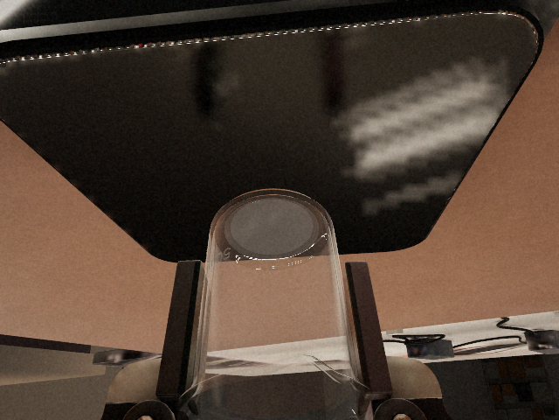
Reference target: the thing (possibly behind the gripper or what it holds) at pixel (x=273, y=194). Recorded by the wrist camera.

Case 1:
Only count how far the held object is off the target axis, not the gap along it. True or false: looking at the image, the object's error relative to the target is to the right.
False
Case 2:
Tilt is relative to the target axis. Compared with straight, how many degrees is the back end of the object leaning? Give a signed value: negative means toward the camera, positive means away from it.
-18°
